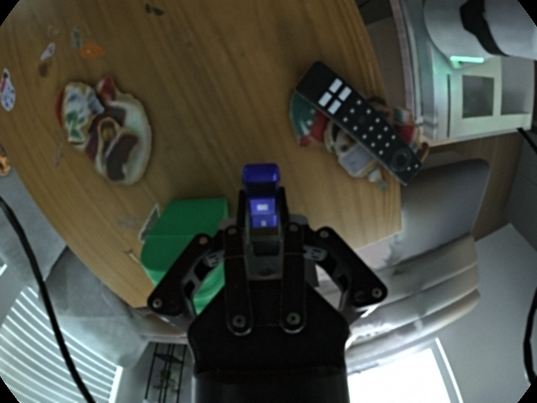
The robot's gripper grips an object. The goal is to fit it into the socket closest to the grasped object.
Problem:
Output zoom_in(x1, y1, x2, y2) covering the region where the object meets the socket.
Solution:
zoom_in(160, 140, 310, 290)
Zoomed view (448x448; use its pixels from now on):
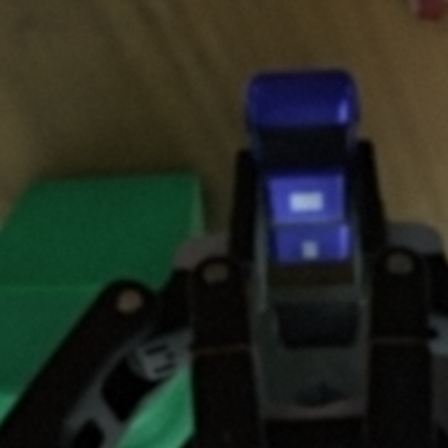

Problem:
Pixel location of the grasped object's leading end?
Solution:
[310, 254]

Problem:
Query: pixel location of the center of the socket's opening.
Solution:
[317, 324]

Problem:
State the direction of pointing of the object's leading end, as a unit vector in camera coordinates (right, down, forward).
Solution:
[0.02, 0.70, 0.71]

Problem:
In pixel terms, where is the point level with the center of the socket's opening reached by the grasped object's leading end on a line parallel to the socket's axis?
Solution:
[312, 318]

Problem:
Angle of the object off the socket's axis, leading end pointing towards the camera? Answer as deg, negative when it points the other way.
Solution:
0

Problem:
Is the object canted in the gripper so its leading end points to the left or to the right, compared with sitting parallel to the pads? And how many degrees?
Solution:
0°

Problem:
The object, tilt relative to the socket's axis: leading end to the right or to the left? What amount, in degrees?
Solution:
right, 1°
